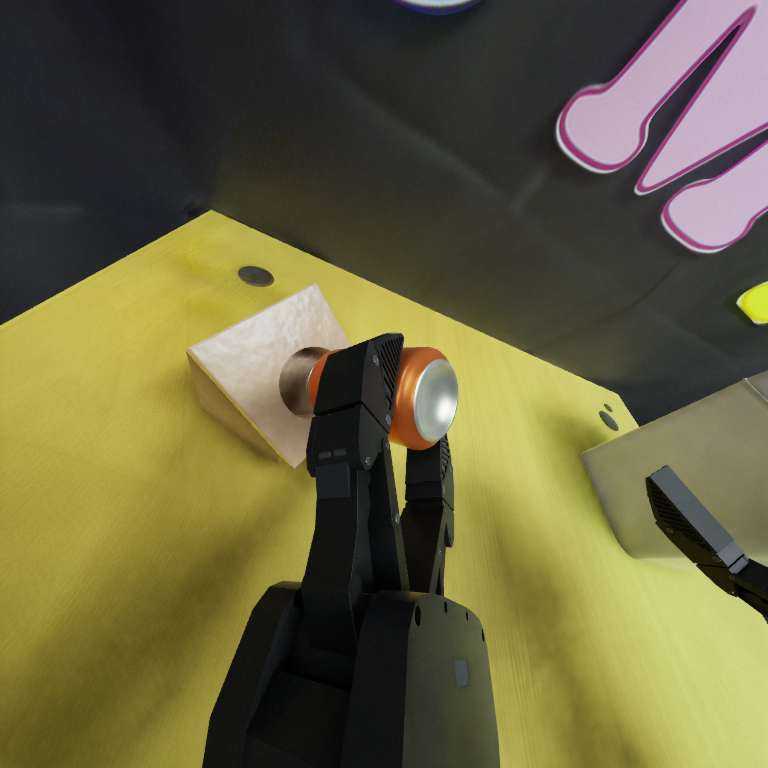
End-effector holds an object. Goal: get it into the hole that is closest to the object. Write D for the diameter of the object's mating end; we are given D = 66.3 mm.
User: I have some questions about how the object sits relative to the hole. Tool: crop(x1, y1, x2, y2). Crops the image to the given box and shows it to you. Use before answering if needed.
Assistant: crop(260, 300, 540, 580)
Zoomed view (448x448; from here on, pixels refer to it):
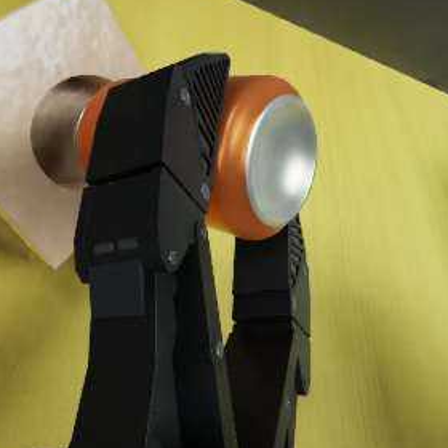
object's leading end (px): (114, 135)
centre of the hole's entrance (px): (91, 133)
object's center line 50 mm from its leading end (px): (173, 144)
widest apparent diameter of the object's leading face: 93 px
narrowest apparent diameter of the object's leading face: 78 px
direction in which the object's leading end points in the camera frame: [-0.72, -0.08, 0.68]
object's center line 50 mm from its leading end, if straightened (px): (164, 142)
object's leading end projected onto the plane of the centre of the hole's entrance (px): (103, 134)

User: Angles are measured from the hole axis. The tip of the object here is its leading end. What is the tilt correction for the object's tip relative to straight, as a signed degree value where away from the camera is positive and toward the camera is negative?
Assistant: +7°

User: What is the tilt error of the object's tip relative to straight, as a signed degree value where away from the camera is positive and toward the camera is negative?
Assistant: -7°

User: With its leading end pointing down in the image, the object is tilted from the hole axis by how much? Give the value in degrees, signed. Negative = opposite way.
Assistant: -1

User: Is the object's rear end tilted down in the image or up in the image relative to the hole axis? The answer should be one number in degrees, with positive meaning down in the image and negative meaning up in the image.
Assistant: 1

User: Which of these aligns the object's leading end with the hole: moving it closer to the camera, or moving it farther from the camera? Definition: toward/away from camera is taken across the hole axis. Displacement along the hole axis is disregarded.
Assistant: closer

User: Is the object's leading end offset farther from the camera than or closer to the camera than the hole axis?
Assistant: farther
